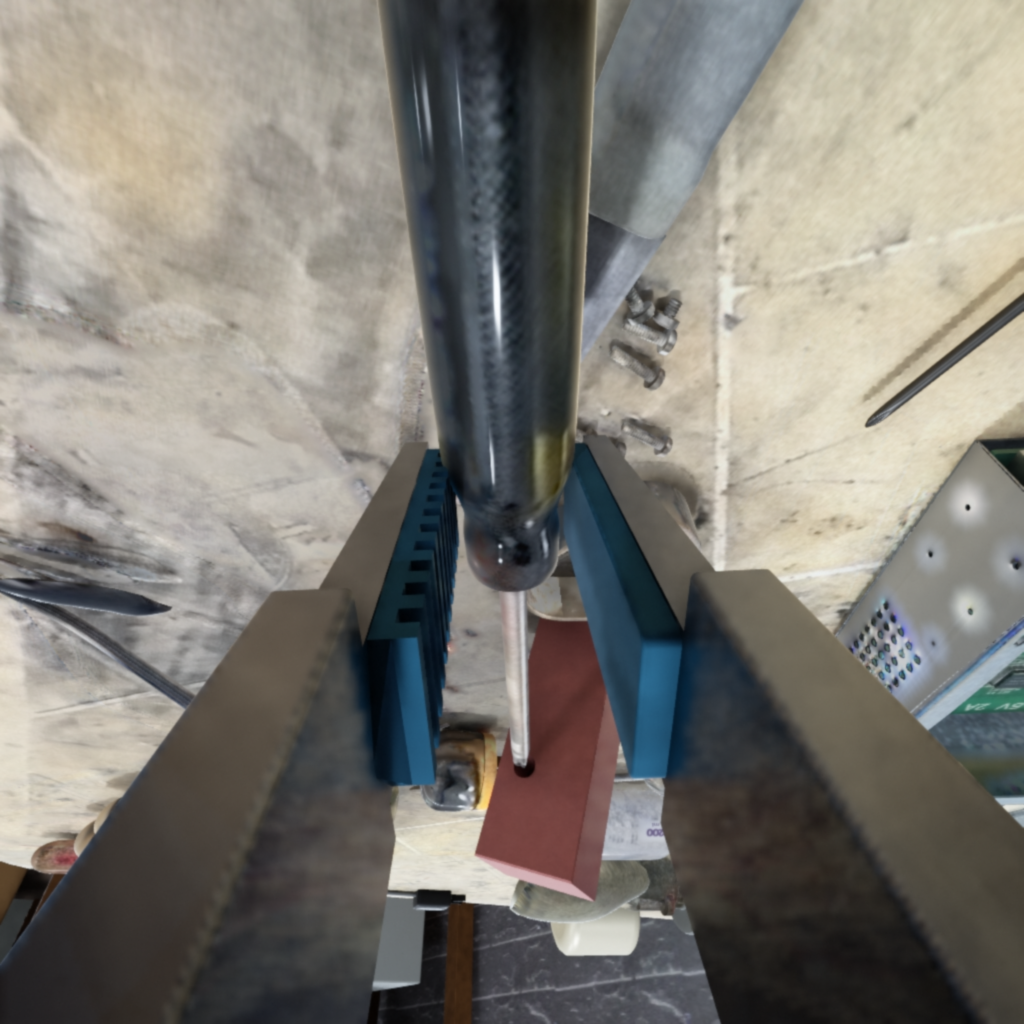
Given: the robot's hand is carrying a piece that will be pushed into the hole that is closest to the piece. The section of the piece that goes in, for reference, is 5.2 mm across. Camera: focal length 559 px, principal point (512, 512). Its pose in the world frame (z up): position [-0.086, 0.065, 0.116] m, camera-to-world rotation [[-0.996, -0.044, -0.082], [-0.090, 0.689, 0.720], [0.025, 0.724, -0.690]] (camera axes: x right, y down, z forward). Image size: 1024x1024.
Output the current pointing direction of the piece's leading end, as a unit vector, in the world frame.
[-0.12, 0.99, 0.00]

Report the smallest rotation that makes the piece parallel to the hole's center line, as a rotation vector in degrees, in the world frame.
[0, 0, 17]

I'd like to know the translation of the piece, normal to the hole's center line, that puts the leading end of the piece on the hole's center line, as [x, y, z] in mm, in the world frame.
[-0.2, -0.1, -0.3]

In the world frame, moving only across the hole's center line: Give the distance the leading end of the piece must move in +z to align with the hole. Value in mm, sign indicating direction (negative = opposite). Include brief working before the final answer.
Move right ≈ 0.3 mm, along [-0.92, -0.40, 0.03]
Move down in the image ≈ -0.3 mm, along [0.02, 0.01, 1.00]
z: 0.3 × 0.03 + -0.3 × 1.0 = -0.3 mm
So: -0.3

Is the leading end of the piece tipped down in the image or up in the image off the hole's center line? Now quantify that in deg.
Down, 1°

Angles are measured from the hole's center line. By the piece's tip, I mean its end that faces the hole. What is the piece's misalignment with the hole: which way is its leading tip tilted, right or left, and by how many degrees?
Left, 17 degrees

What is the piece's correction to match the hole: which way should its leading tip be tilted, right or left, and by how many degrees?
Right, 17 degrees

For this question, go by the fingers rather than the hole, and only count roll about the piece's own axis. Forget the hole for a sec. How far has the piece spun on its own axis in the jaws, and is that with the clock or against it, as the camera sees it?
18 degrees with the clock
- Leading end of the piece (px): (521, 764)
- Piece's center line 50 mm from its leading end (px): (518, 688)
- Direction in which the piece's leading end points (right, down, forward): [0.03, 0.69, 0.72]
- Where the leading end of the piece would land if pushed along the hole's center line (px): (523, 766)
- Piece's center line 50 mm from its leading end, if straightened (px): (458, 695)
